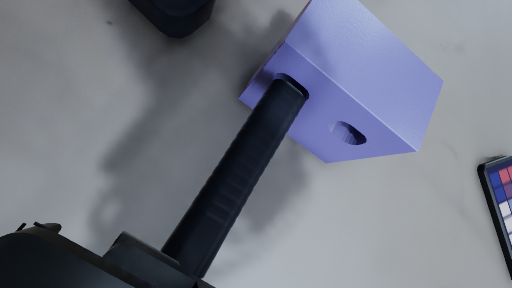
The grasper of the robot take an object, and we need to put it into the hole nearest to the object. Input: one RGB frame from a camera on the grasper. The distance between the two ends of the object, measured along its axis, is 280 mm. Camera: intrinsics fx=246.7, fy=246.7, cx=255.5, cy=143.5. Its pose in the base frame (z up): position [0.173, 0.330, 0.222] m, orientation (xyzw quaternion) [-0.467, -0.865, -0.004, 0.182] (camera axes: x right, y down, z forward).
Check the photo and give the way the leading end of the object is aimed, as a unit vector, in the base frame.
[-1.00, 0.00, -0.02]
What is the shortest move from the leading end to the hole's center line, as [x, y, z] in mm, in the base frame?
[0.0, -0.8, 3.4]
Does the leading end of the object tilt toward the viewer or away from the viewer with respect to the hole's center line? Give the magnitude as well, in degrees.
1° away
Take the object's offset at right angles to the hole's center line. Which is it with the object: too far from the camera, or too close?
Too far from the camera, 3.5 mm.
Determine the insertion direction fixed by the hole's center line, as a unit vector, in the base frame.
[-1.00, 0.00, 0.00]
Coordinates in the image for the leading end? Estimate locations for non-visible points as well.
(288, 91)
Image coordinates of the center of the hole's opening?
(289, 88)
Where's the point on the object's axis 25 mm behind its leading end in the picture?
(272, 117)
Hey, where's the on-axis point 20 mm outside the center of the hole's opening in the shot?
(276, 109)
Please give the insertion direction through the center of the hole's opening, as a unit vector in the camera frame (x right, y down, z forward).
[0.50, -0.81, 0.31]
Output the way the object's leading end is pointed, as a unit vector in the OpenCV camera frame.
[0.50, -0.80, 0.33]
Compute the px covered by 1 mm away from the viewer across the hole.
0.8
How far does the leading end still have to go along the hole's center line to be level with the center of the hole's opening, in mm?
0.6 mm
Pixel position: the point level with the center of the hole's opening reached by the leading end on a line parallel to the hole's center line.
(288, 91)
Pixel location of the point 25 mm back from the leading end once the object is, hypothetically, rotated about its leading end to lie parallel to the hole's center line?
(272, 118)
